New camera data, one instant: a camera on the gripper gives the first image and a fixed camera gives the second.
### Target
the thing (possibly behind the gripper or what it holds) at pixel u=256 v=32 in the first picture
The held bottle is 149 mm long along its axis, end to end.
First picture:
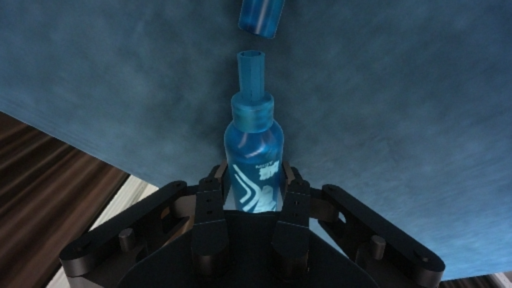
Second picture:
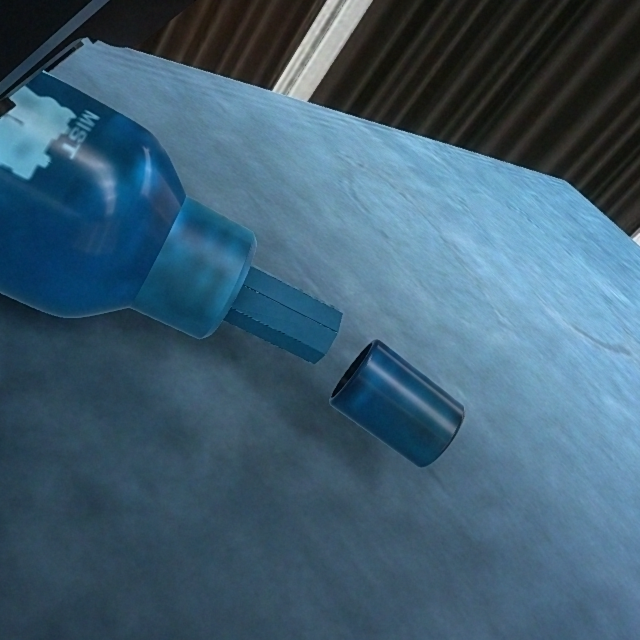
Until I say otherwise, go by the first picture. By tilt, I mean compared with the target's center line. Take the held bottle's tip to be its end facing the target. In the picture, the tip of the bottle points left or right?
left
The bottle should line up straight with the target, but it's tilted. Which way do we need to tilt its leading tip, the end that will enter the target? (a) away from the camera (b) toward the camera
a
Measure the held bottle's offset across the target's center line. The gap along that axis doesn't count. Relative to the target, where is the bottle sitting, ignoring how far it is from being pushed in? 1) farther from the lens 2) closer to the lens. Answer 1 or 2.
2
